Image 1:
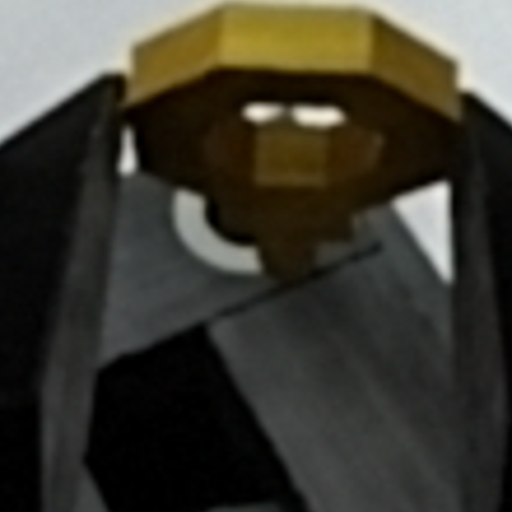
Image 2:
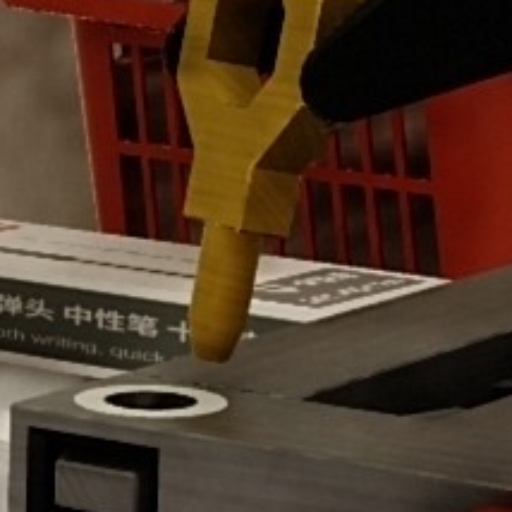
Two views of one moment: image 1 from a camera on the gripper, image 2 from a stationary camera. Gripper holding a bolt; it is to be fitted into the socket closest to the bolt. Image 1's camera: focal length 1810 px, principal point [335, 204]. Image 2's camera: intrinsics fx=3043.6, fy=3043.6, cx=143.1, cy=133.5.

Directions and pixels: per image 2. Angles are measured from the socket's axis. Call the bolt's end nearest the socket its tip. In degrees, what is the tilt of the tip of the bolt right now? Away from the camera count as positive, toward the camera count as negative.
-5°

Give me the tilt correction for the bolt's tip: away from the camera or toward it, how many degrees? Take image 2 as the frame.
Away from the camera, 5°

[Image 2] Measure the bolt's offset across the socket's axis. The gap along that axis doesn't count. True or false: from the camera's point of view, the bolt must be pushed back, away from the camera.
False

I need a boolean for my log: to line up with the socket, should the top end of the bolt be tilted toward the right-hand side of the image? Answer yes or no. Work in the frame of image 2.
no

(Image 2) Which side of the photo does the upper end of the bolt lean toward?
The right.

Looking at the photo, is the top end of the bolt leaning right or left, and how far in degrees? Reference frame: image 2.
Right, 9°

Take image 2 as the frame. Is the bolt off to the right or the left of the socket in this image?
The right
